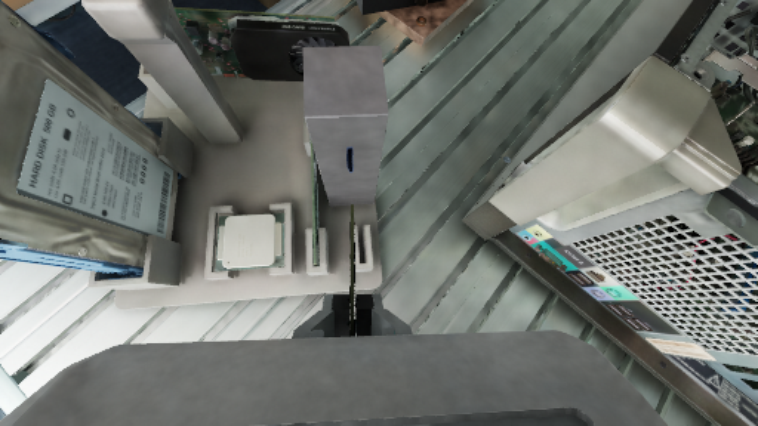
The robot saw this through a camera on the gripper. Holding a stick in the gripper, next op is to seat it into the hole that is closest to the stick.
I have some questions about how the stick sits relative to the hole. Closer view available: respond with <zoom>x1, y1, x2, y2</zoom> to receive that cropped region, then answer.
<zoom>210, 100, 520, 410</zoom>
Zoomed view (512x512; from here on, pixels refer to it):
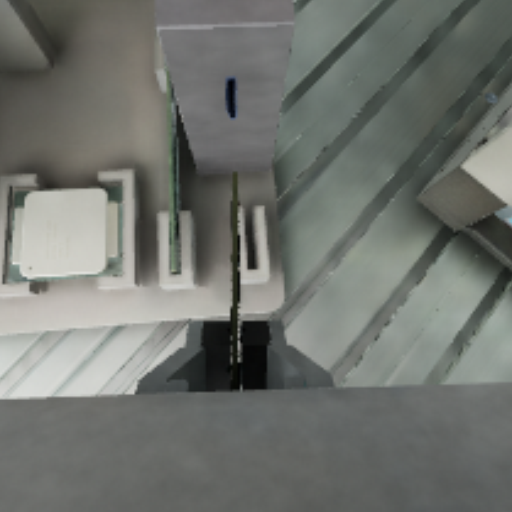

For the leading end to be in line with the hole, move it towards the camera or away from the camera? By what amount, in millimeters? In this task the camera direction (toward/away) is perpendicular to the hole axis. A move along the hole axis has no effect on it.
1.6 mm towards

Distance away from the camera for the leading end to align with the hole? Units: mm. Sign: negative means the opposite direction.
-1.6

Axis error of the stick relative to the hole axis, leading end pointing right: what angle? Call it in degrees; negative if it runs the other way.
4

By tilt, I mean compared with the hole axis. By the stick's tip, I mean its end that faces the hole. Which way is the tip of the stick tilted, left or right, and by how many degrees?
Right, 4 degrees
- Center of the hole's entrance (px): (231, 99)
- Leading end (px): (235, 185)
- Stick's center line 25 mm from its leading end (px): (235, 254)
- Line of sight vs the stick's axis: 74°
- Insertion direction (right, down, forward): [-0.09, -0.95, 0.28]
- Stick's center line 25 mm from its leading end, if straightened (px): (240, 253)
